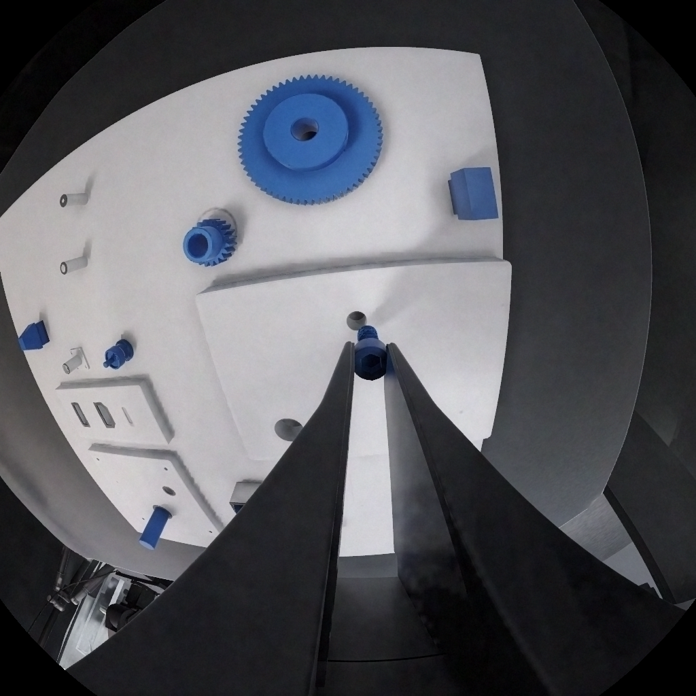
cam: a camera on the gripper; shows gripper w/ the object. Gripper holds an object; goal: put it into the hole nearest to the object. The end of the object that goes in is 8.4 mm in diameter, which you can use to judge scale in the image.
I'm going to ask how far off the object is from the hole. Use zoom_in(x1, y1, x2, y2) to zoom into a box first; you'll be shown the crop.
zoom_in(320, 280, 420, 380)
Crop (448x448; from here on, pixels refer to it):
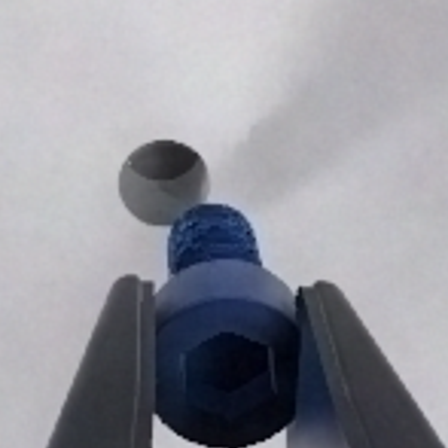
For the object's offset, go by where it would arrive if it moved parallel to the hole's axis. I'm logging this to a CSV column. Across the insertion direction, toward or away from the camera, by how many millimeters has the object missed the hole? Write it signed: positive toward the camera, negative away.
-3.1
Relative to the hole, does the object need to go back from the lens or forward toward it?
Forward toward the lens, 3.1 mm.
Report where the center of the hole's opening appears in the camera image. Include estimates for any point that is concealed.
x=164, y=183
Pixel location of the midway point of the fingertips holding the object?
x=214, y=304
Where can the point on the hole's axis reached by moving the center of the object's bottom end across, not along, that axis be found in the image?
x=166, y=216
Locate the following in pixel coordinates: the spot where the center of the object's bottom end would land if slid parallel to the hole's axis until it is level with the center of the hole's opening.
x=206, y=209
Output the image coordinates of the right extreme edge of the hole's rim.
x=209, y=178
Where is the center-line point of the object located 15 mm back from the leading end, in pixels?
x=218, y=306
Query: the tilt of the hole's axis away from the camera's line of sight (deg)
19.4°
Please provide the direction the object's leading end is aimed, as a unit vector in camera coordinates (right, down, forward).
[0.02, -0.40, 0.92]
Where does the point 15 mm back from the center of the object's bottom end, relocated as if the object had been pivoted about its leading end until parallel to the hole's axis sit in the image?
x=221, y=309
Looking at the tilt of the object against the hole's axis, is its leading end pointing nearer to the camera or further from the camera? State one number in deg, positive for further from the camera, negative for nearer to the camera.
1.1
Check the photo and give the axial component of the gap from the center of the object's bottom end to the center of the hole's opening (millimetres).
9.0 mm
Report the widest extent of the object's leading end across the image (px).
90 px
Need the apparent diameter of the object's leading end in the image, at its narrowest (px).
82 px
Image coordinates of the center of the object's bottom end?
x=211, y=242
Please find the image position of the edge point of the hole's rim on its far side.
x=169, y=226
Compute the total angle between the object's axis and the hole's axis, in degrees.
1.4°
